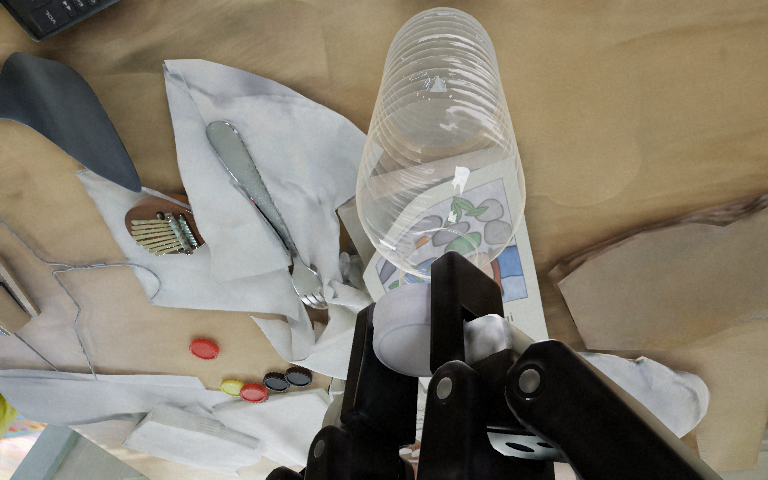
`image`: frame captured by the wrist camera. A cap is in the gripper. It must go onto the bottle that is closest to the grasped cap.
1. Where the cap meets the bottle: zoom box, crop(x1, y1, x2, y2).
crop(330, 180, 530, 380)
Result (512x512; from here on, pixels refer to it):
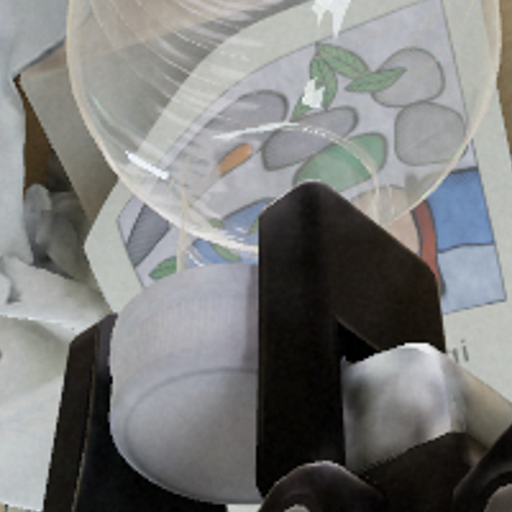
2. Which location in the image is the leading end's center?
(237, 349)
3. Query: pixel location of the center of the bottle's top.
(278, 218)
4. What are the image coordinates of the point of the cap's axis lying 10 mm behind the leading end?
(236, 423)
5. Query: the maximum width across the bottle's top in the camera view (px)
227 px
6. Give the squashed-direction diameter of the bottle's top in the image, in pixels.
163 px
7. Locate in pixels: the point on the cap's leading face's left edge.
(111, 345)
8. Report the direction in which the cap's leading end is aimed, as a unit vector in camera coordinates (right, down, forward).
[0.08, -0.66, 0.75]
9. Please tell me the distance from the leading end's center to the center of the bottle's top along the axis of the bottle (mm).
19 mm
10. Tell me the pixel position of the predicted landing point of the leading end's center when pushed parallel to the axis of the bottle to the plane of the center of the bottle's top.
(242, 232)
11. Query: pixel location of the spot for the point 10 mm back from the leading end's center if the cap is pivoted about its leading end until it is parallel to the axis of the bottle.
(234, 422)
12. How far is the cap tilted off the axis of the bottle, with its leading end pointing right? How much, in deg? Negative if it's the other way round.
-1.0
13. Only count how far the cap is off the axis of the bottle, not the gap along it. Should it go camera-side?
Yes.
